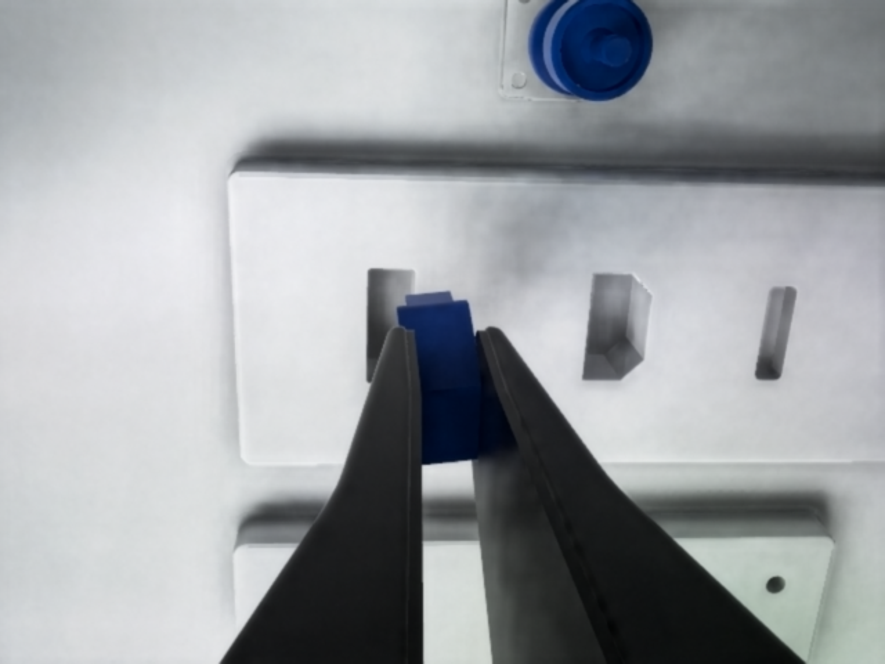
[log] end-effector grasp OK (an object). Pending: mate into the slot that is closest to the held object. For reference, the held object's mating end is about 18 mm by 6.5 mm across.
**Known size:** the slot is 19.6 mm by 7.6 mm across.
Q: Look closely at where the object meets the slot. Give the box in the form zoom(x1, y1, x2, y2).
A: zoom(270, 190, 560, 480)
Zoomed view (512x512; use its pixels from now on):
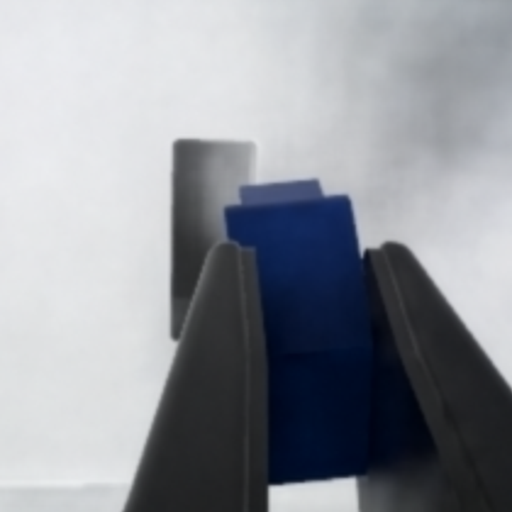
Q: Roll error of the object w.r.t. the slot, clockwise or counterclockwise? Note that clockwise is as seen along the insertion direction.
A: counterclockwise
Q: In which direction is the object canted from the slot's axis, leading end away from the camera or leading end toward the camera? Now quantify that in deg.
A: away, 2°
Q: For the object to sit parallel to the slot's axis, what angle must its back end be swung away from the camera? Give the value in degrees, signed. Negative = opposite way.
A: 2
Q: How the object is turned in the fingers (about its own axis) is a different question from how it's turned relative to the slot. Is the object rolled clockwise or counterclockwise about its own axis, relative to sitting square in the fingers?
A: counterclockwise
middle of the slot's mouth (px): [213, 242]
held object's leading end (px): [288, 286]
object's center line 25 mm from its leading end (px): [314, 410]
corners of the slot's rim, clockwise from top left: [172, 139], [257, 140], [252, 341], [170, 341]
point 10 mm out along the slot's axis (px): [216, 283]
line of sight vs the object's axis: 20°
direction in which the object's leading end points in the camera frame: [-0.08, -0.31, 0.95]
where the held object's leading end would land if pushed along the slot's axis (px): [277, 230]
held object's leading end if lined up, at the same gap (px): [217, 300]
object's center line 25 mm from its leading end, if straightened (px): [313, 424]
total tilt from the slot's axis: 2°
